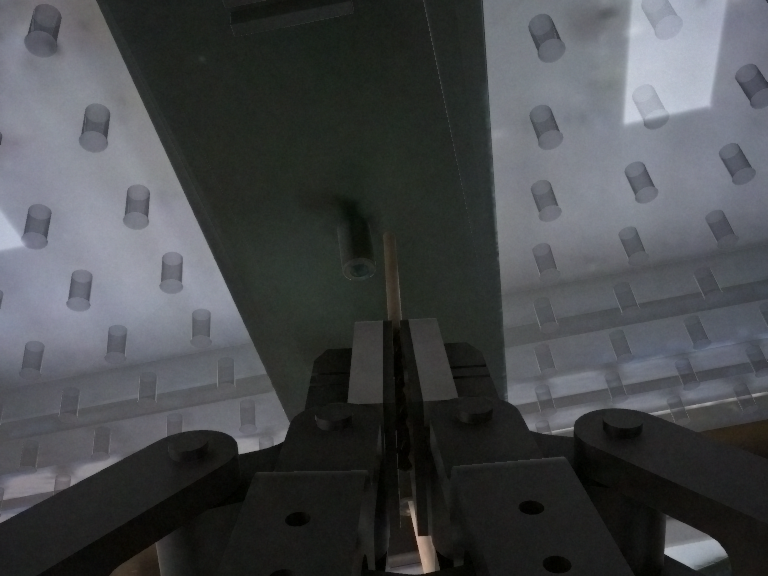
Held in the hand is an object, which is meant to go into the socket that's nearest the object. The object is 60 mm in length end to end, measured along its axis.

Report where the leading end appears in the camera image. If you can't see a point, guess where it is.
(389, 235)

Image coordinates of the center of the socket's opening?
(359, 270)

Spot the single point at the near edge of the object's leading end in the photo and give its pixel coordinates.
(388, 230)

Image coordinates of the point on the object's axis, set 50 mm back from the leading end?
(401, 421)

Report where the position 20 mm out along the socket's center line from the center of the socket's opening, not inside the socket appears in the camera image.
(369, 339)

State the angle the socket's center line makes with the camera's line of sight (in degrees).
49°

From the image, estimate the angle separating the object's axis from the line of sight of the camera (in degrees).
37°

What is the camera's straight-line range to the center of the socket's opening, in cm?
19.9 cm

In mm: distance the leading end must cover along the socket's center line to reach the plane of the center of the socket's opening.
10 mm

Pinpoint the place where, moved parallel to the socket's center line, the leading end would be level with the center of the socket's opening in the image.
(383, 202)

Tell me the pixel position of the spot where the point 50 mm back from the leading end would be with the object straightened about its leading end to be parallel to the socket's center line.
(426, 447)

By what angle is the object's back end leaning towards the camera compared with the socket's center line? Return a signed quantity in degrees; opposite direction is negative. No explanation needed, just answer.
10

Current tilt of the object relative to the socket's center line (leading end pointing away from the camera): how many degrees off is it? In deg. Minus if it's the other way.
10

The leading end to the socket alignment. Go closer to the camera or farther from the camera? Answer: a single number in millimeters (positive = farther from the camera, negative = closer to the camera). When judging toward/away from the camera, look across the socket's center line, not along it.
21

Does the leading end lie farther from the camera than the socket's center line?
no

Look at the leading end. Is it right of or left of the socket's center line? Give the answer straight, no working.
right

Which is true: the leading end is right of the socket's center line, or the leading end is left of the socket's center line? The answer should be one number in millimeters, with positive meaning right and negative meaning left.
8

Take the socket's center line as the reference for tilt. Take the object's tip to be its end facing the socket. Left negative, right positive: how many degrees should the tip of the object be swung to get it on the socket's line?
-4°
